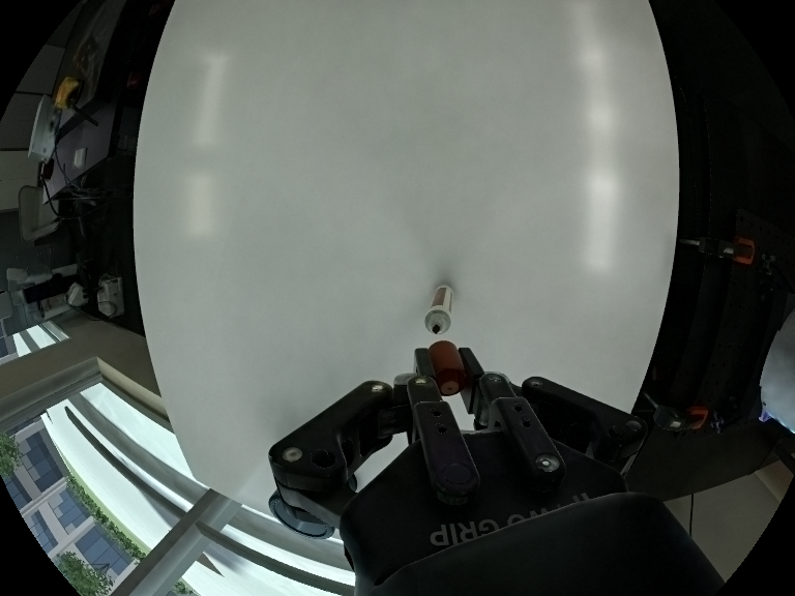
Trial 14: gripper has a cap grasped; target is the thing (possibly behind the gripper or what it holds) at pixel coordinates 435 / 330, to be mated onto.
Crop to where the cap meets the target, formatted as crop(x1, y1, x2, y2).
crop(390, 310, 500, 420)
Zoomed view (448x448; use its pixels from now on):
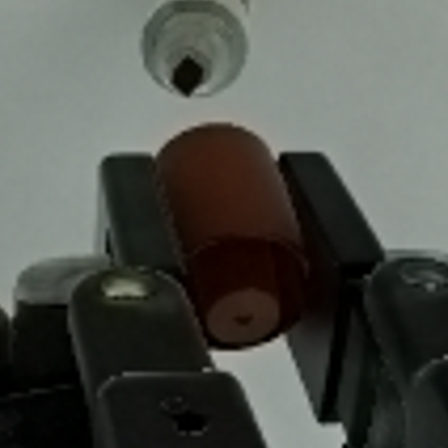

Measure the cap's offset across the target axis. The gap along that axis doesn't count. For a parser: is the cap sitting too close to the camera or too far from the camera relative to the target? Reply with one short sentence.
It is too far from the camera.

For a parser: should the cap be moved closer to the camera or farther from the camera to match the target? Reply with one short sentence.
It should be moved closer to the camera.

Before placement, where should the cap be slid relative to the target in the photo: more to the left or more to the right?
It should be slid more to the left.

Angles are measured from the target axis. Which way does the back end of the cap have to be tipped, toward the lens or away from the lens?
Toward the lens

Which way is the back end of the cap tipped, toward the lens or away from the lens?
Away from the lens

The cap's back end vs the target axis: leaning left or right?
right

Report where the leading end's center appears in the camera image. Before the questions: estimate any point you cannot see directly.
(212, 176)

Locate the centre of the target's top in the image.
(185, 83)

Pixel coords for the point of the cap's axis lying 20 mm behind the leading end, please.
(232, 265)

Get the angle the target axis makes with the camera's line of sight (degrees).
19.8

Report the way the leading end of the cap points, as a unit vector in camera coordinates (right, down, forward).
[0.00, -0.41, 0.91]

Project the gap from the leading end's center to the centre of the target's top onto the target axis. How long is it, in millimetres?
17.7 mm

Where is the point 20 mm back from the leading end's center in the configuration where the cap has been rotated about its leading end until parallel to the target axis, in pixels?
(202, 240)

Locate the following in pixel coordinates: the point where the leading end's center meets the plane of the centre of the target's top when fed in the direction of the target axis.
(218, 130)

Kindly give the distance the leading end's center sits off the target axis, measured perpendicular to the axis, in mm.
9.2
